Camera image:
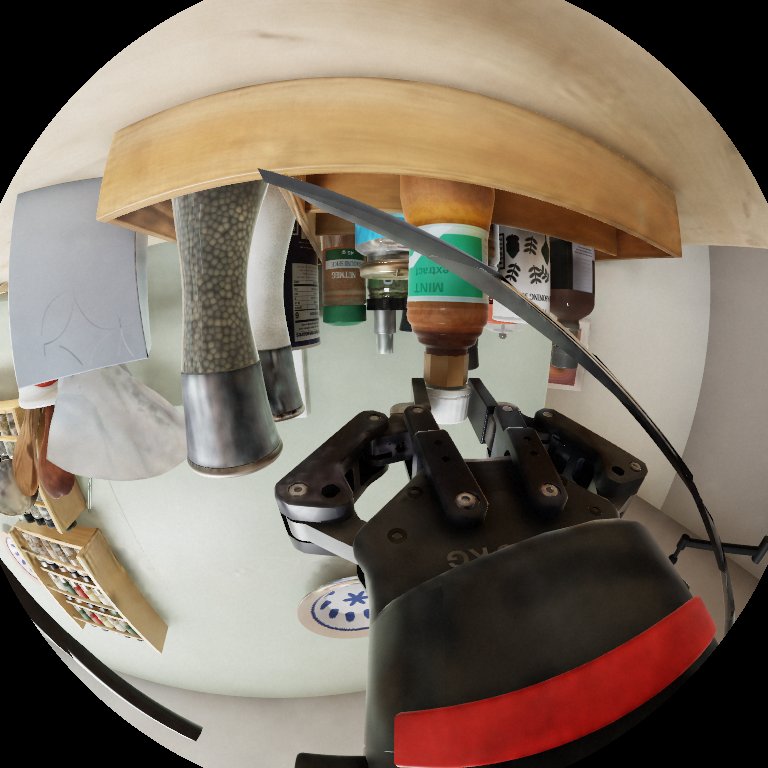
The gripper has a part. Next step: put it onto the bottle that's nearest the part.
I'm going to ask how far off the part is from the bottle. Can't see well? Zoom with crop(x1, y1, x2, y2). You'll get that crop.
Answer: crop(390, 350, 490, 450)
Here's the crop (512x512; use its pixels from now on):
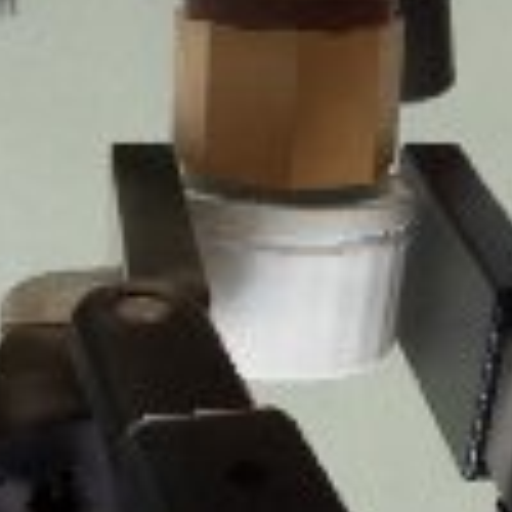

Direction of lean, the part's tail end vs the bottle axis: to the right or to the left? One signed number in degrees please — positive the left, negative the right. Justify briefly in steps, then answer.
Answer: Leading end at (283, 179)
10 mm back along its center line: (278, 265)
If it were straight, that would be at (279, 264)
The difference has a component of 0.3 px to the left
At about 8.75 px/mm, that's 0.3 / 8.75 = 0.0 mm
Its tail end leans asin(0.0 / 10) = 0° that way
=> 0

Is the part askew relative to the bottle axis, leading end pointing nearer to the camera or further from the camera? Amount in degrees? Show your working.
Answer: Leading end at (283, 179)
10 mm back along its center line: (278, 265)
If it were straight, that would be at (279, 264)
The difference has a component of 1.8 px nearer to the camera
At about 2.76 px/mm, that's 1.8 / 2.76 = 0.7 mm
Its tail end leans asin(0.7 / 10) = 4° that way, so its leading end points further from the camera
=> 4 degrees further

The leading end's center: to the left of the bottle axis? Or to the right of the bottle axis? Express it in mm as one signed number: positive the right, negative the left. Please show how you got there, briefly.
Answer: Leading end at (283, 179), bottle at (283, 159)
Gap along the axis ≈ 3.1 mm
Pushed straight on, it lands at (284, 152)
Its miss has a component of 0.4 px to the right
Scale that way ≈ 9.01 px/mm
Offset = 0.4 / 9.01 = 0.0 mm
=> 0.0
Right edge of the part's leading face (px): (416, 186)
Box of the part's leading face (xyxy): [150, 154, 416, 209]
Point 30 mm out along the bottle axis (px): (269, 412)
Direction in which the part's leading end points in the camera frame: [0.01, -0.98, -0.20]
